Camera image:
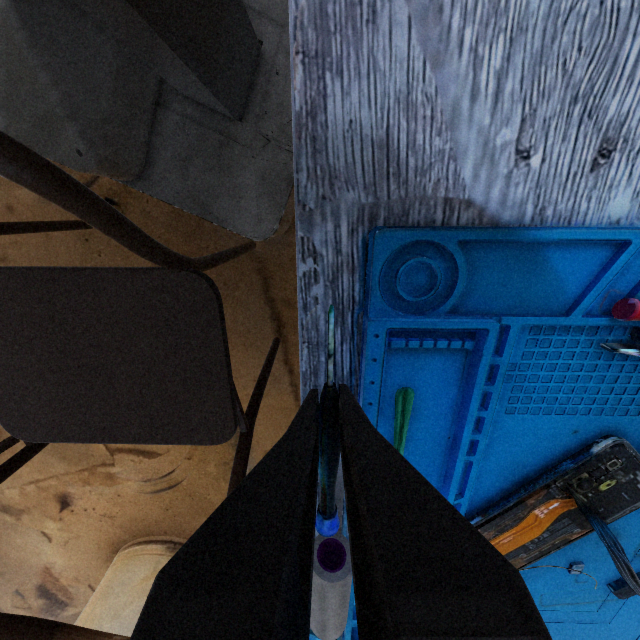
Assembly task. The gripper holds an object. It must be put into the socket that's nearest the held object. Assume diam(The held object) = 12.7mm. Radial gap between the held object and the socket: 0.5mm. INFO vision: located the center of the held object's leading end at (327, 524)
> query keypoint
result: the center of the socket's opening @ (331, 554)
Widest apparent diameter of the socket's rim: 30 px
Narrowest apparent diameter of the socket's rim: 25 px
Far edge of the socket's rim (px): (332, 540)
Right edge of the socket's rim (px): (344, 556)
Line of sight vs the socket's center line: 28°
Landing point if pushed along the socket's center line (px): (325, 553)
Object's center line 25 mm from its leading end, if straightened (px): (328, 490)
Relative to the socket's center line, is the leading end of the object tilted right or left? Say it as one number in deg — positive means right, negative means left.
1
